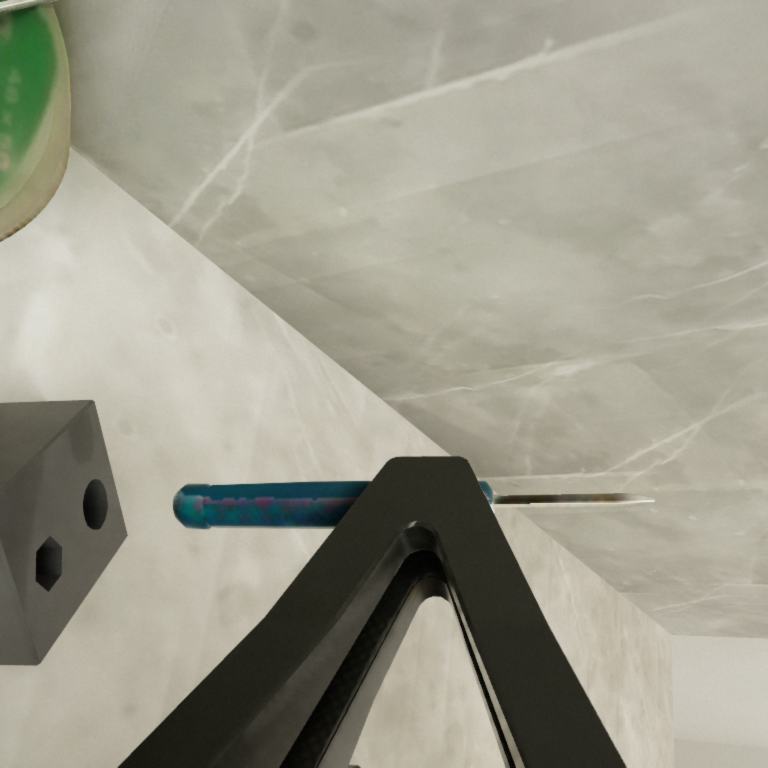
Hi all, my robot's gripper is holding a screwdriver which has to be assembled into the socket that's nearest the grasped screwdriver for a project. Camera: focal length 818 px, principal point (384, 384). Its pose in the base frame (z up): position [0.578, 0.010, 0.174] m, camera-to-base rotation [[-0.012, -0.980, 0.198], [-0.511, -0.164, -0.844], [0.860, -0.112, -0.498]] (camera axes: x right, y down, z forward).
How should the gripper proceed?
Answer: Tilt the screwdriver's rear end 4° further from the camera, pivoting on its leading end. Then push it straight in.
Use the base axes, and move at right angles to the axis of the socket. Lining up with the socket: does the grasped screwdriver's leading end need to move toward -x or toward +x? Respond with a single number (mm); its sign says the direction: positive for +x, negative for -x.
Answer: 0.4
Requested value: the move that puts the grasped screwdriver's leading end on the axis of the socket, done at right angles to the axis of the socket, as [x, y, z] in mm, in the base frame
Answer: [0.4, -0.1, 0.0]
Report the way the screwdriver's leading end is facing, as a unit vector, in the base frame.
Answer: [0.01, 0.32, -0.95]
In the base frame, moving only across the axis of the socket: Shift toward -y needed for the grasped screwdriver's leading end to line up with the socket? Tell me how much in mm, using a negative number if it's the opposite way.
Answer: 0.1
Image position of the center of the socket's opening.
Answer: (95, 505)
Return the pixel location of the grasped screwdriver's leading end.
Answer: (177, 506)
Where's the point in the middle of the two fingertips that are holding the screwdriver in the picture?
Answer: (439, 487)
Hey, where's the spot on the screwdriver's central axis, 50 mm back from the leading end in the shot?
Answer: (461, 502)
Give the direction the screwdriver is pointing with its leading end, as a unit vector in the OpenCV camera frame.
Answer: [-0.98, 0.04, 0.20]
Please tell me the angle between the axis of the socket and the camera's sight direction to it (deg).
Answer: 63°
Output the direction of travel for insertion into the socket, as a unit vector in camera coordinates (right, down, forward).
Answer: [-0.99, 0.03, 0.13]
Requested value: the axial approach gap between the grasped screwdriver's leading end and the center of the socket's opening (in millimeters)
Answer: 15.3 mm
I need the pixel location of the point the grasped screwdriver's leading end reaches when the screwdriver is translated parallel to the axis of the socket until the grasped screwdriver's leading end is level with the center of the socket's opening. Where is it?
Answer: (95, 507)
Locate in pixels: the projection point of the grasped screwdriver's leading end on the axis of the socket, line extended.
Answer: (177, 503)
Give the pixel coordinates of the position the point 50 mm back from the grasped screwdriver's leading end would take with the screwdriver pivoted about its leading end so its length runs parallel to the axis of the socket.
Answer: (462, 501)
